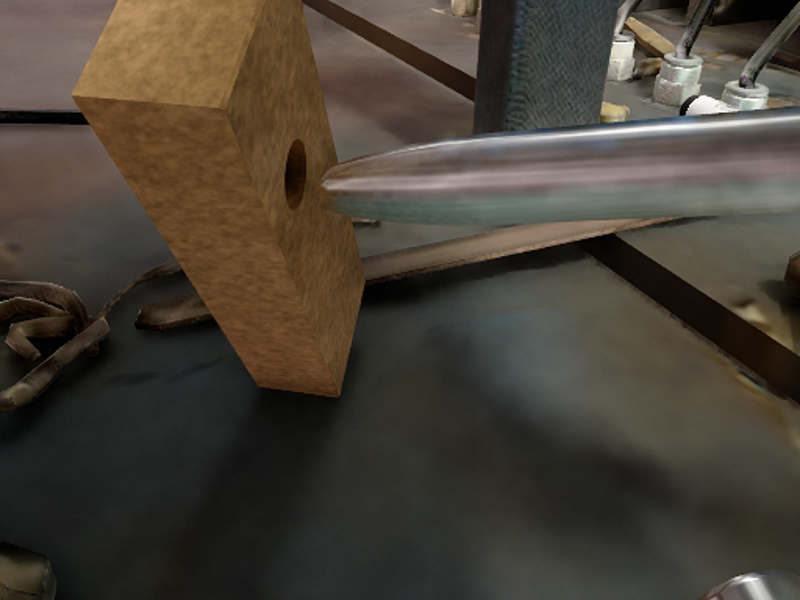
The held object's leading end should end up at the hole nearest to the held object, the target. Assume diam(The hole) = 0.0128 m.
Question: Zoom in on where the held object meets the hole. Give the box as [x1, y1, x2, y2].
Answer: [220, 0, 570, 350]
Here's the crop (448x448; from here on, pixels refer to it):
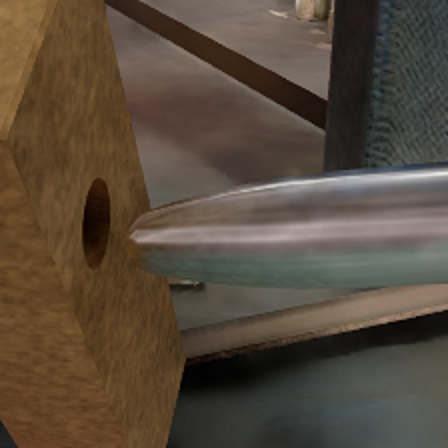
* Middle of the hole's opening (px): (97, 224)
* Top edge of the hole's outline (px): (100, 177)
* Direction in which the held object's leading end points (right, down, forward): [-0.93, 0.00, 0.37]
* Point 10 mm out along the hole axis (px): (166, 230)
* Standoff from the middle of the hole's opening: 6.2 mm
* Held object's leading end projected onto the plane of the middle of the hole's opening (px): (88, 239)
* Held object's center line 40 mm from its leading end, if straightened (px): (430, 273)
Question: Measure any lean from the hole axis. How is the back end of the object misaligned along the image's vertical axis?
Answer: Tilted up
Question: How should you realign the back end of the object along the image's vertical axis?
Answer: Tilt it down
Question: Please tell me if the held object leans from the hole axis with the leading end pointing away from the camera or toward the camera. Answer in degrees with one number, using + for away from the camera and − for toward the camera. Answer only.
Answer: 12
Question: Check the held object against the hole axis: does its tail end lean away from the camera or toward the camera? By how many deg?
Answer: Toward, 12°
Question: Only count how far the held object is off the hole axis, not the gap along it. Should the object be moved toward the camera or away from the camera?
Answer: away from the camera
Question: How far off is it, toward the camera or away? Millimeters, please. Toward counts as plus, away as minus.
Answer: +3.3 mm
